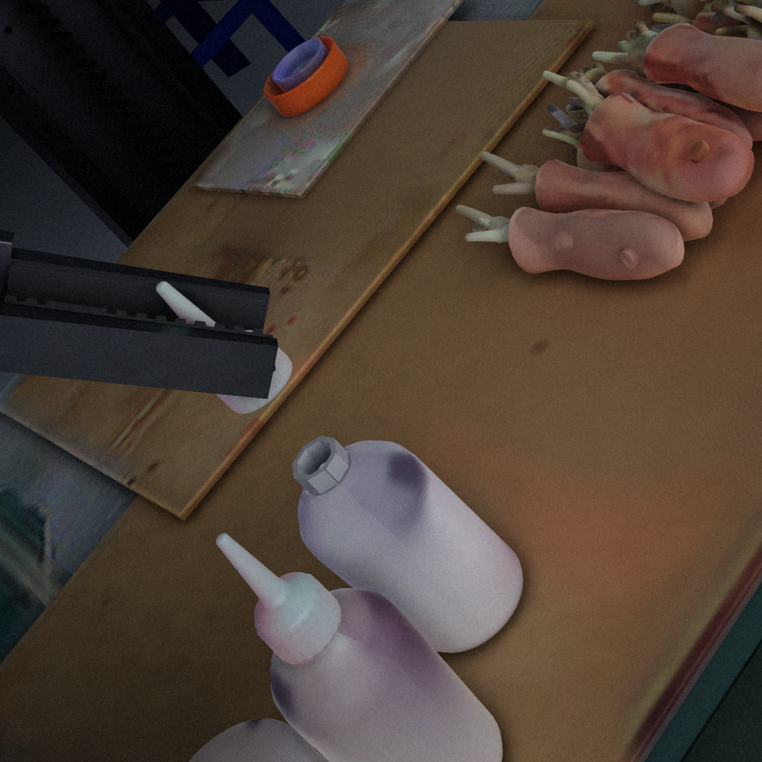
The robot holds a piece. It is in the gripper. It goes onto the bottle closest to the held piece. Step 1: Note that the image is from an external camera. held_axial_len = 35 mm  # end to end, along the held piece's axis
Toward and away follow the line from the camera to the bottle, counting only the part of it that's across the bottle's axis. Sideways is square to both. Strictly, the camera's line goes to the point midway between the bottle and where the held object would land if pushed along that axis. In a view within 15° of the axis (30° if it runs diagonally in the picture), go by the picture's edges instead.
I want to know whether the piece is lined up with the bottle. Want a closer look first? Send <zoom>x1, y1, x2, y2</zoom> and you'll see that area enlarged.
<zoom>130, 200, 410, 480</zoom>
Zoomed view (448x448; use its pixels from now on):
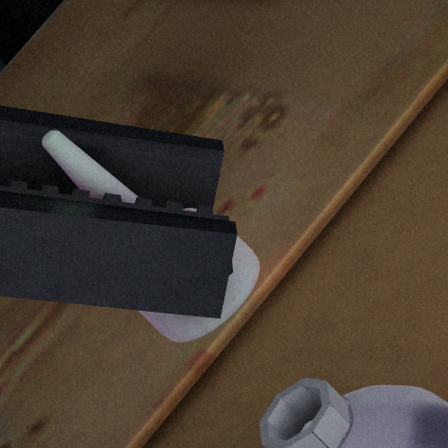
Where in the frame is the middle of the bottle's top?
[294, 412]
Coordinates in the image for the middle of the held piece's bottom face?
[214, 298]
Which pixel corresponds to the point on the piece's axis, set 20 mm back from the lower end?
[122, 206]
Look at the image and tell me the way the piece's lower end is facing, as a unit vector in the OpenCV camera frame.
[0.56, 0.61, 0.57]
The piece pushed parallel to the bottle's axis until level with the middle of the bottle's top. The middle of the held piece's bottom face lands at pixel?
[310, 398]
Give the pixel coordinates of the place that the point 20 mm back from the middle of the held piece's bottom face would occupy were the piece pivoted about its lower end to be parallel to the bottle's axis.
[123, 204]
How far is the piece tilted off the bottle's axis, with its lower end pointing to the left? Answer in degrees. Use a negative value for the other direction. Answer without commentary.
-0.9
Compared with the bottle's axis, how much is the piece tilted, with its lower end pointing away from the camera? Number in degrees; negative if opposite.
0.6
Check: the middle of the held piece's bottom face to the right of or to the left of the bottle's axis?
Right
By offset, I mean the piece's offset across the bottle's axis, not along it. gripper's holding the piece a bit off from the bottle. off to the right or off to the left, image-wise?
to the right
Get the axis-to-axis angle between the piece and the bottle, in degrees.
1.1
